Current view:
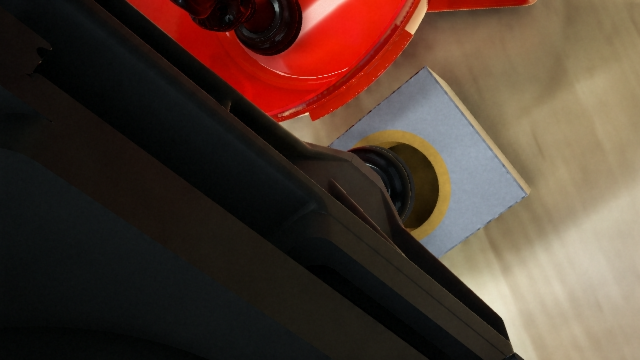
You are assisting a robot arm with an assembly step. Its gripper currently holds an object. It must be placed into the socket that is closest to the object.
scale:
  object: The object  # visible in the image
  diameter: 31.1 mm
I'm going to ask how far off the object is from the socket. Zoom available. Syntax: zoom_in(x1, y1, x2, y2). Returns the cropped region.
zoom_in(280, 130, 510, 360)
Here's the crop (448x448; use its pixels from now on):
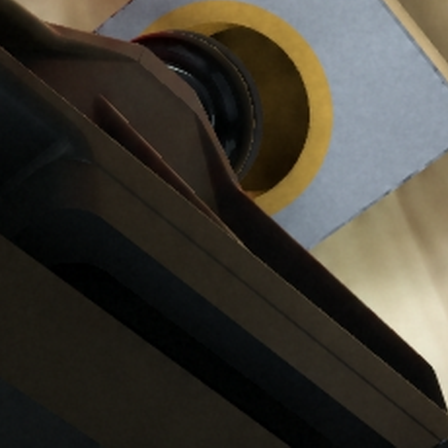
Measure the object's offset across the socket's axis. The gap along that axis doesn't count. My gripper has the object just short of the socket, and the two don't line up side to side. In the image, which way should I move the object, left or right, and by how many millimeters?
Right, 6.7 mm
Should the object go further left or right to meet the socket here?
right
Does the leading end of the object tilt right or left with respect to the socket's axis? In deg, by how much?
4° right
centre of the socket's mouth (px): (217, 113)
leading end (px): (177, 119)
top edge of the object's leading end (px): (176, 29)
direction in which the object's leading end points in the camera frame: [0.39, -0.05, 0.92]
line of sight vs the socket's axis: 13°
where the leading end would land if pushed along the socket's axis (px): (180, 118)
